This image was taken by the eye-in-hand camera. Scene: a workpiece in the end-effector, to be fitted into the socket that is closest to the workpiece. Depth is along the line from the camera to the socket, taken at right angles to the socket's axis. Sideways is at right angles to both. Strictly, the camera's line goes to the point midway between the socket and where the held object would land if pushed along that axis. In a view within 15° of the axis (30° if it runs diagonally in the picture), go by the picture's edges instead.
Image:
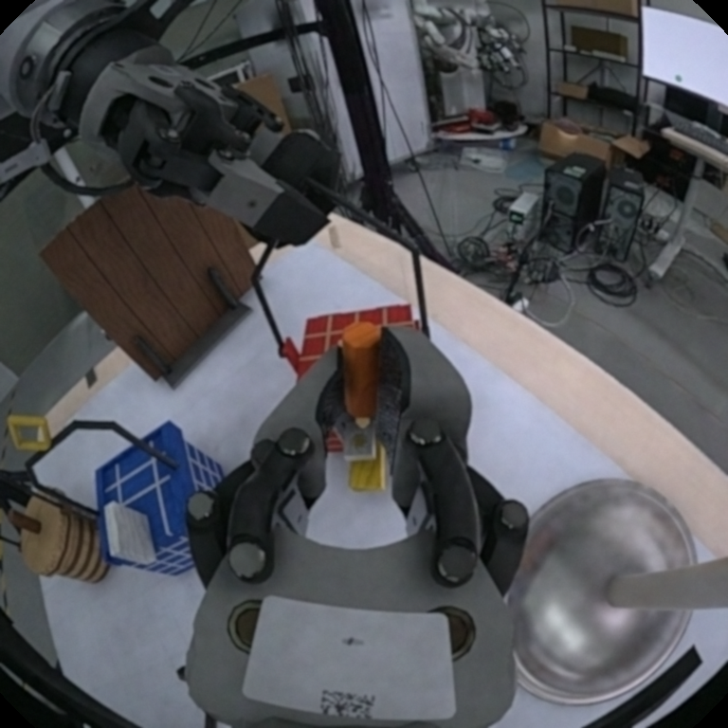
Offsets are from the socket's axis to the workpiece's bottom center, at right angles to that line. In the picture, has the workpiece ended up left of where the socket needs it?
No
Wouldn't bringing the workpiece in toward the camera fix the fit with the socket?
No
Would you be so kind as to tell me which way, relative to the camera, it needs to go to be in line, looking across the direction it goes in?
Away from the camera
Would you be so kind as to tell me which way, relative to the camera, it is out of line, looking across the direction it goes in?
Toward the camera
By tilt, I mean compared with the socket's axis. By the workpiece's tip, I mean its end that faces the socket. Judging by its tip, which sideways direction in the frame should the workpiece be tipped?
Right
